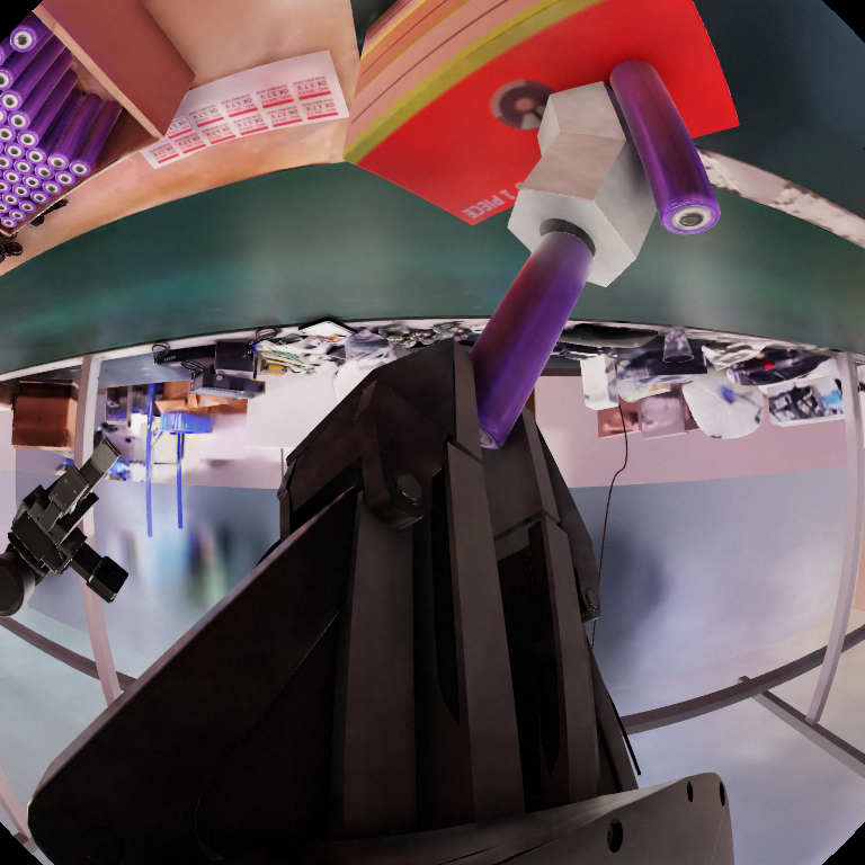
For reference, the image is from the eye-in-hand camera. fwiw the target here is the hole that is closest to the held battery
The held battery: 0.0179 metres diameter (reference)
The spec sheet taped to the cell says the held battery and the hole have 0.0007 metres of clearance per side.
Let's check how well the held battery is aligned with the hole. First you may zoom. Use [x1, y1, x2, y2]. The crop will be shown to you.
[370, 170, 650, 450]
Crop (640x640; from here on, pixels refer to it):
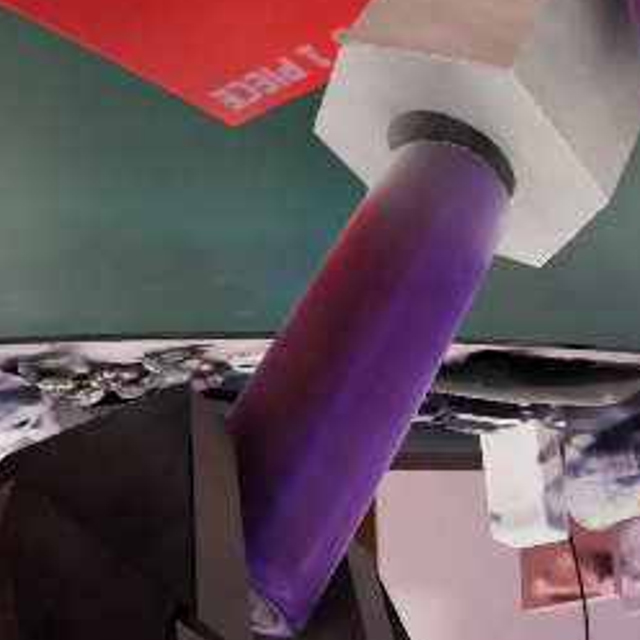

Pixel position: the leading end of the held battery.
(448, 190)

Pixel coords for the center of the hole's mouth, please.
(450, 161)

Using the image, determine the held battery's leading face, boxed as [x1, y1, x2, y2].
[386, 136, 512, 240]

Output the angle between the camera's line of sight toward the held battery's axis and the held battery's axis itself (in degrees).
44°

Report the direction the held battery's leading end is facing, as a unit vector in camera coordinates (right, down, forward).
[0.50, -0.83, 0.24]

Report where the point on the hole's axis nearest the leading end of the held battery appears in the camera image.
(433, 189)

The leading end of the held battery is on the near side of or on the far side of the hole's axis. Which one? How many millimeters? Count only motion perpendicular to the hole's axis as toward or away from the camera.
near side, 1.8 mm

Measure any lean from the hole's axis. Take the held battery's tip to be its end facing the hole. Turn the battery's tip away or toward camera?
toward

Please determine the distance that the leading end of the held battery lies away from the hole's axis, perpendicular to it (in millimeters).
2.6 mm
